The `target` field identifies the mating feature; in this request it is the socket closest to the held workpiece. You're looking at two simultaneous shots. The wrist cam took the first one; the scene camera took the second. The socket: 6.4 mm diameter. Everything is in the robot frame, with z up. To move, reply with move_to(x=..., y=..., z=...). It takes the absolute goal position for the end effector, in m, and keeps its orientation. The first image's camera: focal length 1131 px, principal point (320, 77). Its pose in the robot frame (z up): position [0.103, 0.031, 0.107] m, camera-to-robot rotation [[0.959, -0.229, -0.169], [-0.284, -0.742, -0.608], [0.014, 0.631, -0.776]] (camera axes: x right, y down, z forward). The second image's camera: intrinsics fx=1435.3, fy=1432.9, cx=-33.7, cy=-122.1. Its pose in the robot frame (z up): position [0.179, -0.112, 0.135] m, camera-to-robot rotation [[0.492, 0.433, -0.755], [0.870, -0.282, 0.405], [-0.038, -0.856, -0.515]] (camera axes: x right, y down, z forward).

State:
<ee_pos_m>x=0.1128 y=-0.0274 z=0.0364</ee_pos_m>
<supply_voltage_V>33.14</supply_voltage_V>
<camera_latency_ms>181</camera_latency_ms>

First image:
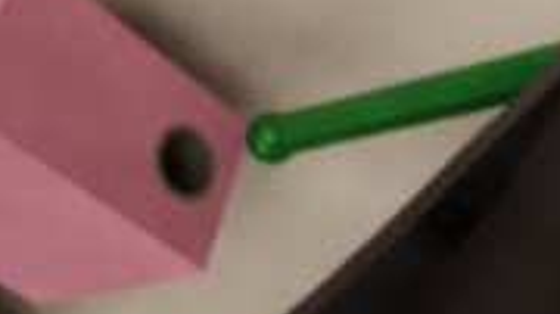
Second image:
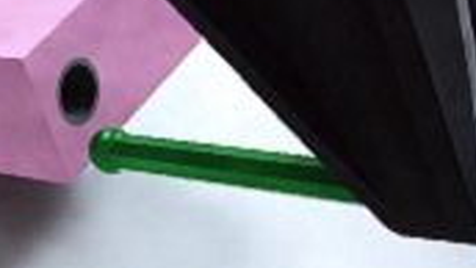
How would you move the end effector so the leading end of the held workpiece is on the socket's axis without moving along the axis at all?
move_to(x=0.1097, y=-0.0241, z=0.0408)
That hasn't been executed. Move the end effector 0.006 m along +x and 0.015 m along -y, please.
move_to(x=0.1188, y=-0.0424, z=0.0364)
